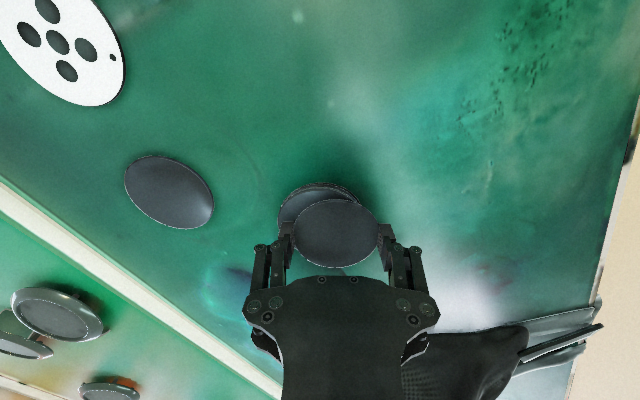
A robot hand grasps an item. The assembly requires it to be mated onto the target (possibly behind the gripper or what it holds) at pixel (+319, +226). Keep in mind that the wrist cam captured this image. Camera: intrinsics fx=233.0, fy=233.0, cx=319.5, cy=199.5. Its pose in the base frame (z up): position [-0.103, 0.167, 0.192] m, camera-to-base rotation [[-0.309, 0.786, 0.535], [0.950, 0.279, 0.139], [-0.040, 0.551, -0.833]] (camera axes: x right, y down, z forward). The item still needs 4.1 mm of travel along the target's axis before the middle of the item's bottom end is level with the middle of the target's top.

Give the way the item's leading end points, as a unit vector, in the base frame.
[0.02, 0.00, -1.00]

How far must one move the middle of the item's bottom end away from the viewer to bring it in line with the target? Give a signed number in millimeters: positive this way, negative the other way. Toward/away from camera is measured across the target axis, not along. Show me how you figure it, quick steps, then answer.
Leading end at (335, 235), target at (319, 226)
Gap along the axis ≈ 4.1 mm
Pushed straight on, it lands at (335, 231)
Its miss has a component of 5.0 px away from the viewer
Scale that way ≈ 1.02 px/mm
Offset = 5.0 / 1.02 = 4.9 mm
Answer: -4.9

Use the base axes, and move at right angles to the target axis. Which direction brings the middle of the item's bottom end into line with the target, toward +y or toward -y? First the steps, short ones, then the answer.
Move to the right ≈ -11.9 mm, along [-0.31, 0.95, 0.00]
Move away from the viewer ≈ -4.9 mm, along [0.95, 0.31, 0.00]
y: -11.9 × 0.95 + -4.9 × 0.31 = -12.8 mm
Answer: -y

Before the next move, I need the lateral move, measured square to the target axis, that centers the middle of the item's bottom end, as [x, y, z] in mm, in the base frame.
[-0.9, -12.9, 0.0]

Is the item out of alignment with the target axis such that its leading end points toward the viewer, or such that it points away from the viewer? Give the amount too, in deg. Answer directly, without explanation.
1° away
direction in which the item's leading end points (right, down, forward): [0.03, -0.53, 0.85]
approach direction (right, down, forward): [0.04, -0.55, 0.83]
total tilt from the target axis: 1°
